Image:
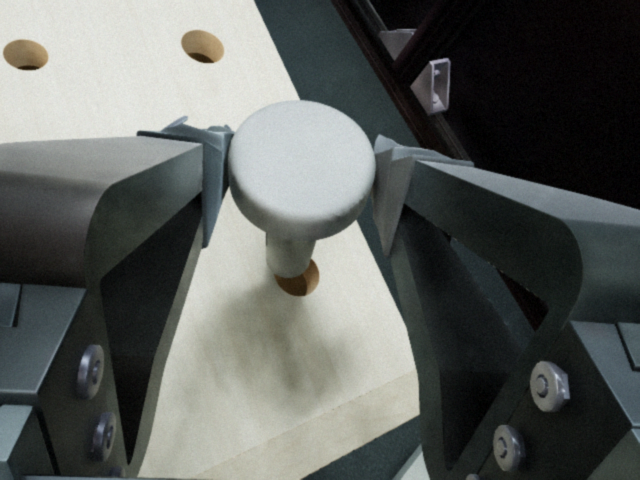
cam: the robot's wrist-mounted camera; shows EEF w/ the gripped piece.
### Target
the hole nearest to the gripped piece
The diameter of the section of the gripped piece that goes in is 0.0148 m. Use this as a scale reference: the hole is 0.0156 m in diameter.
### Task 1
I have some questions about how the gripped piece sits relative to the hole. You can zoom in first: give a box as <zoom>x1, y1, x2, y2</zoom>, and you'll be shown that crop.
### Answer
<zoom>240, 120, 450, 330</zoom>
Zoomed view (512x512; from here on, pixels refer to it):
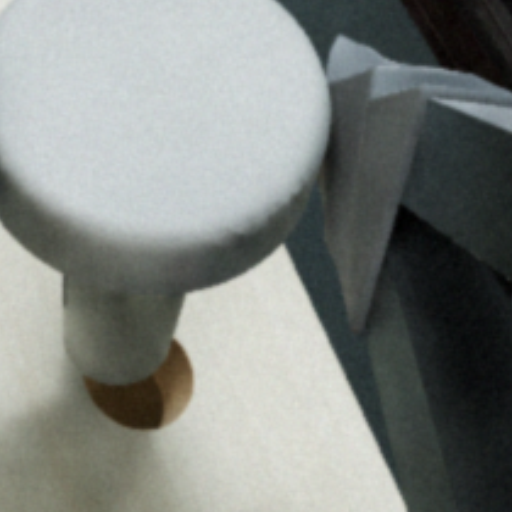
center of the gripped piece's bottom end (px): (116, 336)
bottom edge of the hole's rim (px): (138, 429)
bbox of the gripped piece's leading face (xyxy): [62, 288, 170, 386]
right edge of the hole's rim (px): (194, 381)
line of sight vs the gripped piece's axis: 25°
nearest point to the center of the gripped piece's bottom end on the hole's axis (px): (144, 368)
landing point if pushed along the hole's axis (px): (111, 342)
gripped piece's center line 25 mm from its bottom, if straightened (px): (183, 256)
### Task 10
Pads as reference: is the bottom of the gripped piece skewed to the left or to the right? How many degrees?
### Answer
right, 2°
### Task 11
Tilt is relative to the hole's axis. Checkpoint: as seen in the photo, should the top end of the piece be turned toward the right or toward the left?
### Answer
right
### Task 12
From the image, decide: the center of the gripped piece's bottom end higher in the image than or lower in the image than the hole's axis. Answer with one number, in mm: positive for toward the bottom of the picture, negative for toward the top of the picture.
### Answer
-4.0
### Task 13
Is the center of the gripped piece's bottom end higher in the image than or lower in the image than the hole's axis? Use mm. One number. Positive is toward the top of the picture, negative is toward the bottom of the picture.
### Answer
4.0
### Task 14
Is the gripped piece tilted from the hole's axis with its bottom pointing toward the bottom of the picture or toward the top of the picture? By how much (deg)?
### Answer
down, 2°
